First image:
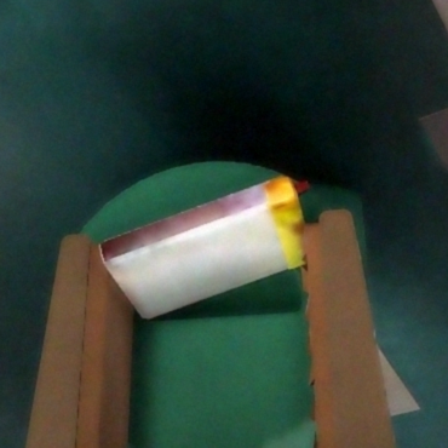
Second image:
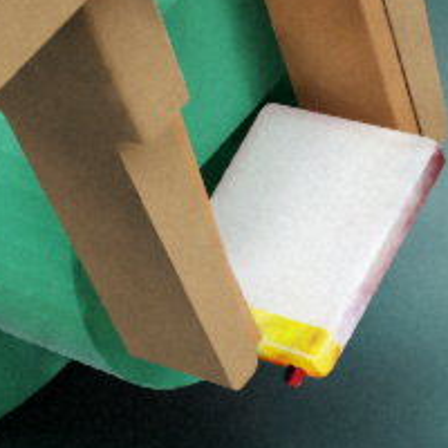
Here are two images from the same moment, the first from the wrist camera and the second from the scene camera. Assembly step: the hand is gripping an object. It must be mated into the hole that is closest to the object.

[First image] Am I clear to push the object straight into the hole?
No. Turn the object 16.5 degrees clockwise, as seen from its tail end. Shift the object 4.3 mm to the left. Then guide it straight in.

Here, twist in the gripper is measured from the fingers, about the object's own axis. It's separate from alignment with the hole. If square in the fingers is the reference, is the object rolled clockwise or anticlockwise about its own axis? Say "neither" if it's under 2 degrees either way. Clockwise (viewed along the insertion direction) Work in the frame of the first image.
anticlockwise
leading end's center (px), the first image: (226, 282)
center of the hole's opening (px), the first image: (200, 294)
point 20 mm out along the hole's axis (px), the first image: (170, 230)
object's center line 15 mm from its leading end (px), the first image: (204, 234)
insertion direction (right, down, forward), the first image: [0.25, 0.59, 0.77]
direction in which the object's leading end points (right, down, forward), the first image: [0.26, 0.59, 0.76]
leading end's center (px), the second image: (209, 211)
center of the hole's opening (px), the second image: (224, 175)
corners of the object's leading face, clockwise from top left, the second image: (262, 97), (275, 117), (155, 327), (140, 309)
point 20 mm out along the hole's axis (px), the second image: (383, 225)
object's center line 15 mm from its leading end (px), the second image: (328, 248)
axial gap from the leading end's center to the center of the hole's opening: 0.5 mm
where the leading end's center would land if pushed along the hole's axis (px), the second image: (205, 209)
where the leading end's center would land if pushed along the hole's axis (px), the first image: (226, 283)
